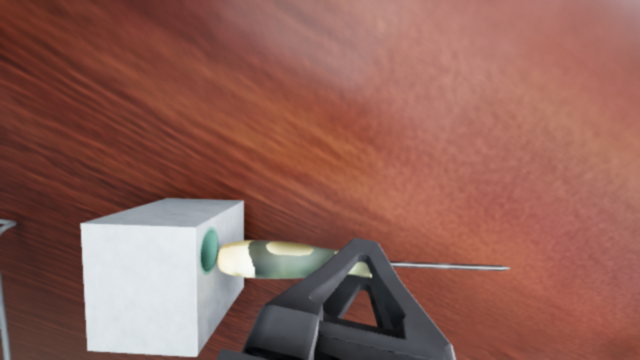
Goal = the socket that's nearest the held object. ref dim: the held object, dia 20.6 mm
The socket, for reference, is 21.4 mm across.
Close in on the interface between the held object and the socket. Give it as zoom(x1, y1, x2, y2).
zoom(120, 130, 340, 350)
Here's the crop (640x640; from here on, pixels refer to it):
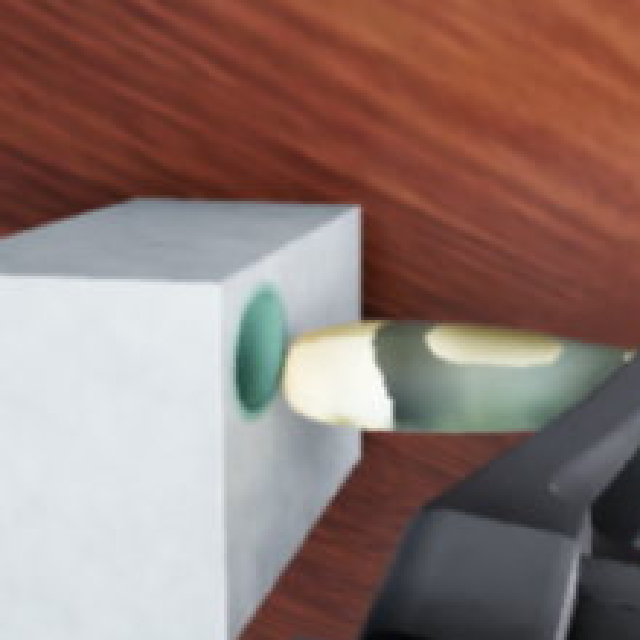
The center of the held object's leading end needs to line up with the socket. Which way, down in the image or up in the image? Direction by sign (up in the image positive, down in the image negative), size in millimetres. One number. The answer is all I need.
+3.6
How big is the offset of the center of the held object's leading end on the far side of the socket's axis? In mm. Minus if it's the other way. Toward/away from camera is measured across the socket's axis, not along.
+12.8
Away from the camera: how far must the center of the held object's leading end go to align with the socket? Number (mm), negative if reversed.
-12.8
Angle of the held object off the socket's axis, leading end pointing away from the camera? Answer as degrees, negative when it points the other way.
-1
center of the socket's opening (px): (260, 350)
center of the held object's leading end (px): (289, 371)
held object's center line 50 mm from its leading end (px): (549, 380)
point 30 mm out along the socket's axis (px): (426, 357)
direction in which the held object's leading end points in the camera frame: [-1.00, -0.02, 0.04]
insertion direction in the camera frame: [-1.00, -0.03, 0.05]
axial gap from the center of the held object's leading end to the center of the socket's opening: 1.1 mm
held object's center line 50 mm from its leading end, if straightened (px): (549, 382)
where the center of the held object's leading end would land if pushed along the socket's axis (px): (284, 371)
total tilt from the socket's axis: 1°
